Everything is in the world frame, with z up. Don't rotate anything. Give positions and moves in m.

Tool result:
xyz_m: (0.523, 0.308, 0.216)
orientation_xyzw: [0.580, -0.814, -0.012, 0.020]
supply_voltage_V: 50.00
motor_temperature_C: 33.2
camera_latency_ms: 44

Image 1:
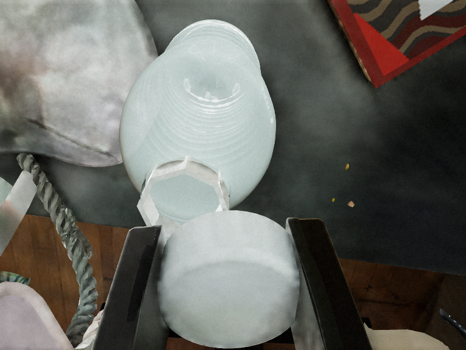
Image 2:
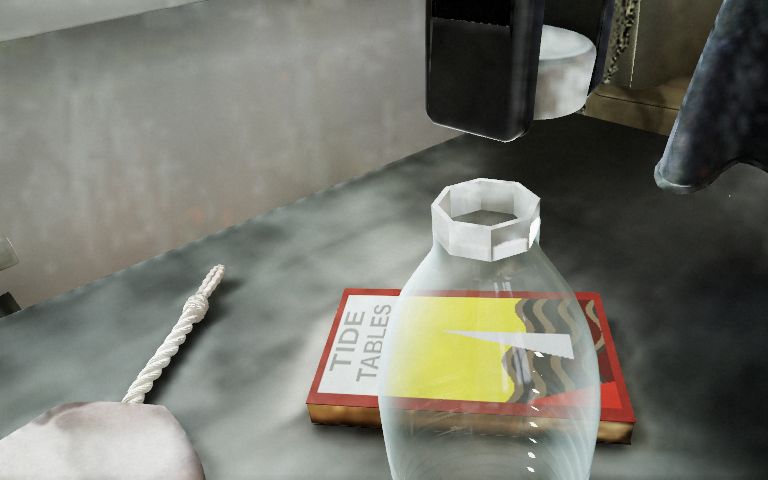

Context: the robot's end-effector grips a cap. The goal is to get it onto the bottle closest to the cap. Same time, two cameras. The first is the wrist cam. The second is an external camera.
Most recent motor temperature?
33.2 C
